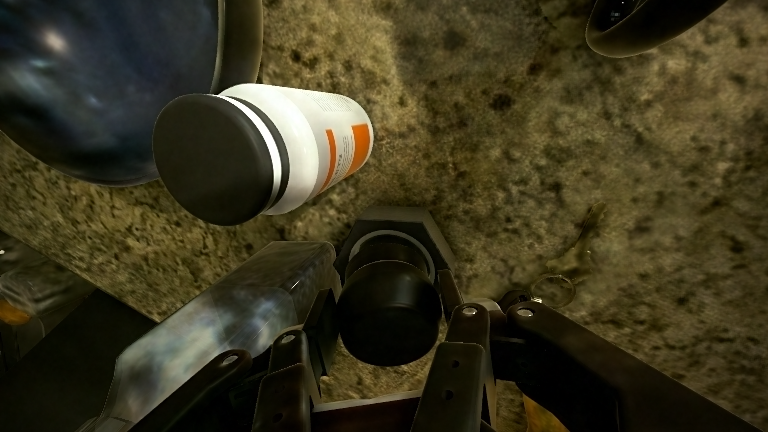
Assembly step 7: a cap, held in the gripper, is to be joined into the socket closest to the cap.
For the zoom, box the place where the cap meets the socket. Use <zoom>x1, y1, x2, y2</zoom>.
<zoom>280, 210, 500, 430</zoom>
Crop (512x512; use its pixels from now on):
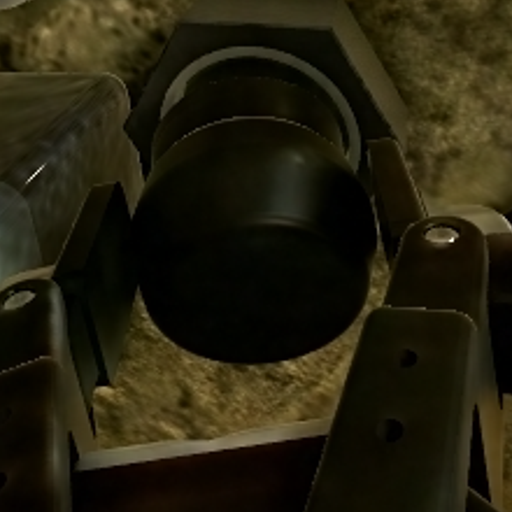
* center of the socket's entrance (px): [256, 141]
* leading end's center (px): [247, 153]
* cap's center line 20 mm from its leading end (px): [251, 214]
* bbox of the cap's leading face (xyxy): [151, 75, 341, 221]
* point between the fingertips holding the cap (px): [248, 194]
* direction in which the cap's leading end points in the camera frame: [-0.04, -0.50, 0.86]
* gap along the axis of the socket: 12 mm
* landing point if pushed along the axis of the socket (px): [257, 130]
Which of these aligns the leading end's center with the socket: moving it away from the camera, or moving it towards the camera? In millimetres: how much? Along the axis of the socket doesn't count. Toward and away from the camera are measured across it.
3 mm away
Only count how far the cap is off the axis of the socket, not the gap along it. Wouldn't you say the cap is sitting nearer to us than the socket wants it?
Yes
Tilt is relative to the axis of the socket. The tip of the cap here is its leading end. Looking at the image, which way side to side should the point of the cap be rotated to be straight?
Right
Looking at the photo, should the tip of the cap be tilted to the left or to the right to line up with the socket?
To the right.
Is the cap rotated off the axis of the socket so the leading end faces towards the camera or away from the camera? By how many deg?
4.4° towards
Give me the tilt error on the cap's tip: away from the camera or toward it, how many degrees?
Toward the camera, 4.4°
